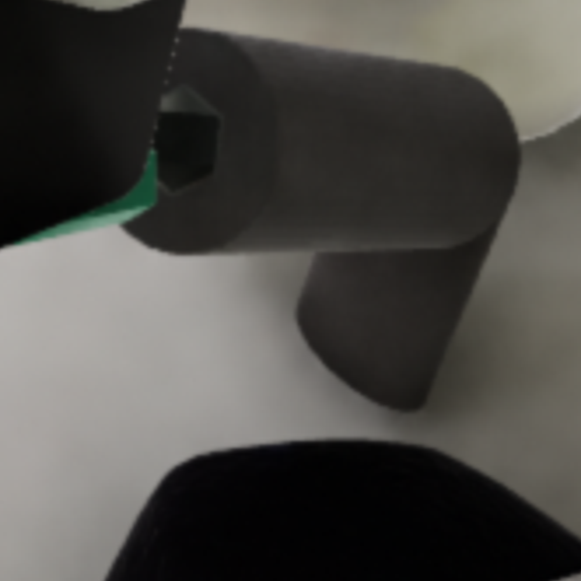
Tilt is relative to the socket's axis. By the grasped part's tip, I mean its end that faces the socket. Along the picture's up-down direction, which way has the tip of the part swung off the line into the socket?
Upward

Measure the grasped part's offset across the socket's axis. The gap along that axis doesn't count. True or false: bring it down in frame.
False

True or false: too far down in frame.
True

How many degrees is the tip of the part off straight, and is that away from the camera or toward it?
11°, toward the camera
